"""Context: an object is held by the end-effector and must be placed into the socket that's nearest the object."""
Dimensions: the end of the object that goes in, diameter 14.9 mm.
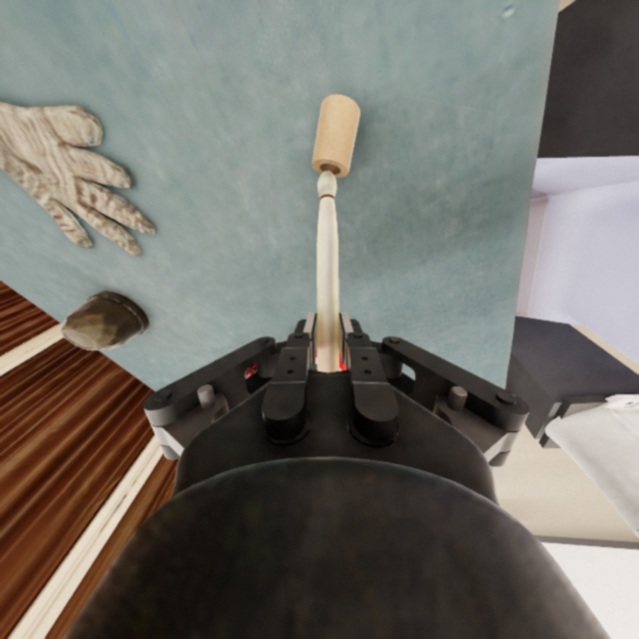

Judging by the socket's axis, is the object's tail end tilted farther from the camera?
no
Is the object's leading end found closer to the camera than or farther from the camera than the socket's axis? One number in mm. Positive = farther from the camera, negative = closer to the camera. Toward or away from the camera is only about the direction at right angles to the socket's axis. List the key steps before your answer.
Leading end at [327, 172], socket at [330, 169]
Gap along the axis ≈ 1.6 mm
Pushed straight in, it lands at [327, 170]
Its miss has a component of 1.8 px farther from the camera
Scale that way ≈ 0.59 px/mm
Offset = 1.8 / 0.59 = 3.1 mm
Final answer: 3.1
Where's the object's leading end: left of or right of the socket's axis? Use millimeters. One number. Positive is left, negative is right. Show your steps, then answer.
Leading end at [327, 172], socket at [330, 169]
Gap along the axis ≈ 1.6 mm
Pushed straight in, it lands at [327, 170]
Its miss has a component of 2.5 px left
Scale that way ≈ 1.29 px/mm
Offset = 2.5 / 1.29 = 1.9 mm
Final answer: 1.9
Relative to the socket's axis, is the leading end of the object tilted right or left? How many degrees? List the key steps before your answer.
Leading end at [327, 172]
50 mm back along its center line: [327, 234]
If it were straight, that would be at [315, 239]
The difference has a component of 10.6 px right
At about 1.24 px/mm, that's 10.6 / 1.24 = 8.5 mm
Its tail end leans asin(8.5 / 50) = 10° that way, so its leading end points left
Final answer: 10° left
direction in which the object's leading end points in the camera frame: [0.00, -1.00, 0.08]
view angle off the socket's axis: 68°
